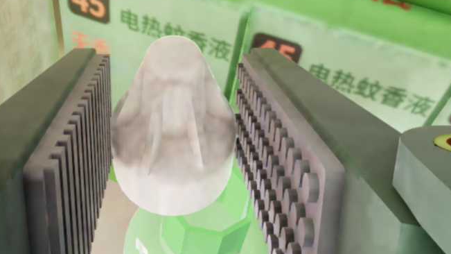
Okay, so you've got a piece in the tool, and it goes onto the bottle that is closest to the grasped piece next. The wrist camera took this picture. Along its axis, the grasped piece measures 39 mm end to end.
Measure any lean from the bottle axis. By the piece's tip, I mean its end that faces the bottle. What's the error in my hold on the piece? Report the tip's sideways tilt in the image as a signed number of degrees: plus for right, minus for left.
2.3°

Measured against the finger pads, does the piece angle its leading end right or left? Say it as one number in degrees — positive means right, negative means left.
0.5

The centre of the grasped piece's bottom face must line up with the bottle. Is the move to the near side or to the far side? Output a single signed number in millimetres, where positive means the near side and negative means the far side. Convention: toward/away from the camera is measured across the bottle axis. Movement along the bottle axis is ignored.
4

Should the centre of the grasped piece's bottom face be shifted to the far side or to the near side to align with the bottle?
near side

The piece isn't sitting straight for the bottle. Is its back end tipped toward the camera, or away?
Toward

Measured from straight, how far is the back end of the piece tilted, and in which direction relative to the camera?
9.3°, toward the camera

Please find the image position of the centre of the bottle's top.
[211, 196]

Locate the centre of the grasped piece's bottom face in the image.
[172, 161]

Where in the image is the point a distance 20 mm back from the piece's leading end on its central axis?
[173, 115]

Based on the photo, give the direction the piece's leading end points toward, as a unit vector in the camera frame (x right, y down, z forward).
[0.01, 0.40, 0.92]

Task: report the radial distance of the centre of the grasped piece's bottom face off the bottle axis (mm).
11
